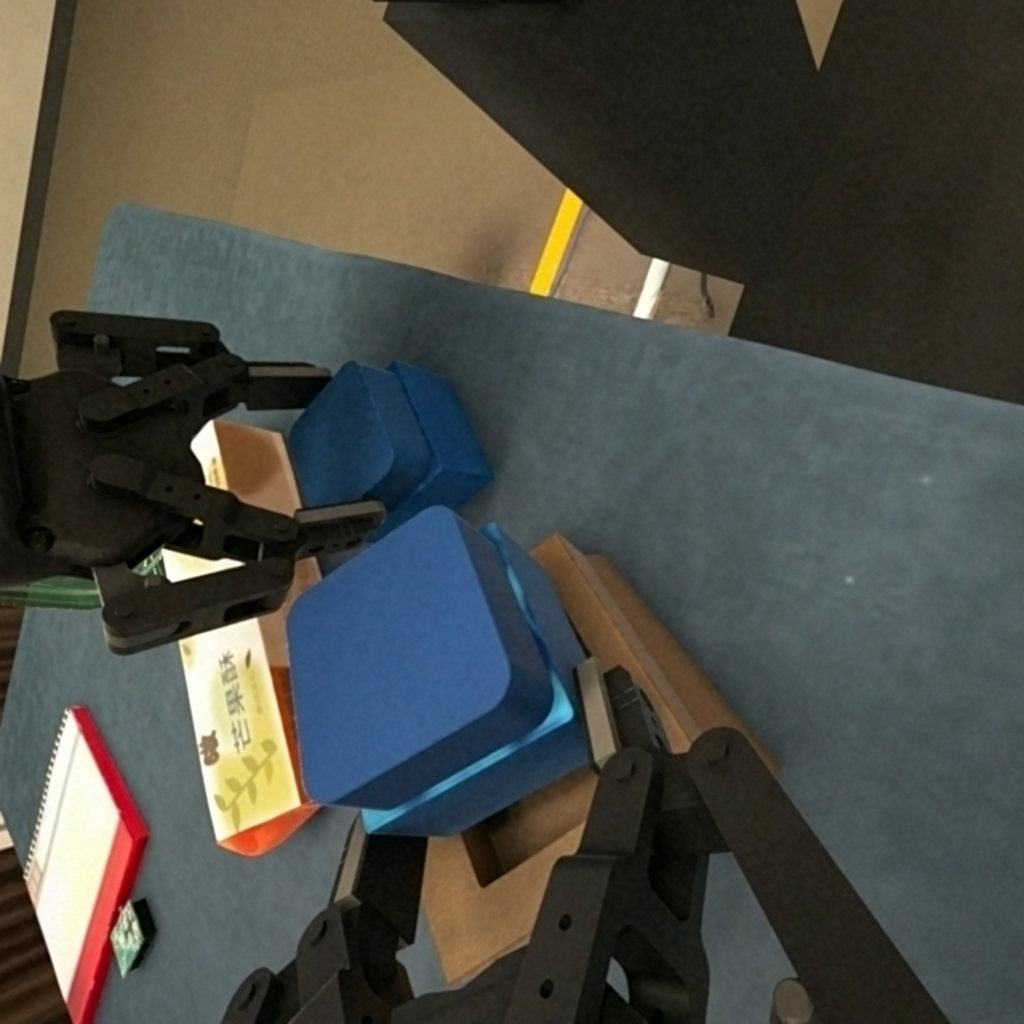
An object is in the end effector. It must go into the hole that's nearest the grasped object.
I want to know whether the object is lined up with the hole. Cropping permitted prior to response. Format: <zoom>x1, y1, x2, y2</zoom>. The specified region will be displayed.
<zoom>310, 444, 890, 1024</zoom>
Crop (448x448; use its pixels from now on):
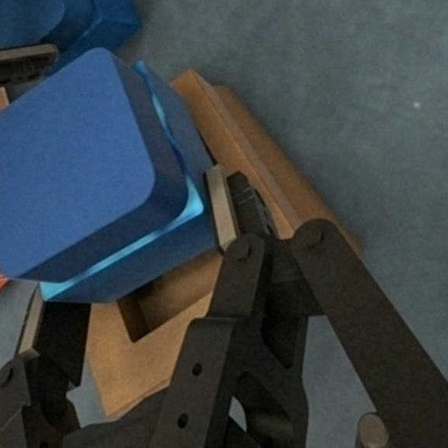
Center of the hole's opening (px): (161, 220)
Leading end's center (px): (145, 192)
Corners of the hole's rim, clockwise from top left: (77, 195), (187, 112), (271, 252), (131, 344)
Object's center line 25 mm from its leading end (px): (113, 178)
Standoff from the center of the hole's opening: 7 mm
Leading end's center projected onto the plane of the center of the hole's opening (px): (154, 195)
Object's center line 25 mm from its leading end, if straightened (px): (112, 182)
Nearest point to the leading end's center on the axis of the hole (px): (153, 218)
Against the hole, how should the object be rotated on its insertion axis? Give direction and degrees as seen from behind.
Anticlockwise 5°
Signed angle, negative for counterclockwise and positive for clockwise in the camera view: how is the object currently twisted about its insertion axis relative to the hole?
5°
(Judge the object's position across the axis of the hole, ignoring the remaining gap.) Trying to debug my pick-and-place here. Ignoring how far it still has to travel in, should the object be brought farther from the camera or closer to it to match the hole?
Closer
